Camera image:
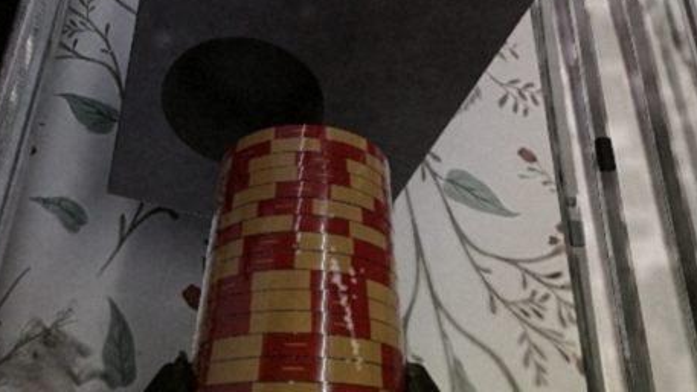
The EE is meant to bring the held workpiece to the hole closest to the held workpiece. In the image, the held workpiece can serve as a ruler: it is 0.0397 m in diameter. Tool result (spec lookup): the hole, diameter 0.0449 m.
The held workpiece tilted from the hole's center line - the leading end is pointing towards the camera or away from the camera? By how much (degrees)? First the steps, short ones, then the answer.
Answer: Leading end at (305, 173)
30 mm back along its center line: (301, 302)
If it were straight, that would be at (302, 284)
The difference has a component of 23.0 px away from the camera
At about 2.96 px/mm, that's 23.0 / 2.96 = 7.8 mm
Its tail end leans asin(7.8 / 30) = 15° that way, so its leading end points towards the camera
Final answer: 15° towards

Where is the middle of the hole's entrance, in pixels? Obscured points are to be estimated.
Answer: (243, 108)

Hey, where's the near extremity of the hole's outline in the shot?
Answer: (248, 37)

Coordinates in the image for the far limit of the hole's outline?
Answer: (239, 167)

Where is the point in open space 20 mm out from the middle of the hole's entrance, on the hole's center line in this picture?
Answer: (233, 157)

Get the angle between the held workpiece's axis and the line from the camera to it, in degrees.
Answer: 59

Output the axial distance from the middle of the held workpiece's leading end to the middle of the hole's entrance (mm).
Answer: 25.0

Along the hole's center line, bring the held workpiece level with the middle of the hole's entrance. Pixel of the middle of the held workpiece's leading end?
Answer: (307, 110)

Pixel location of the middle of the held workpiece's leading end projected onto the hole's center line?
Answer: (231, 171)
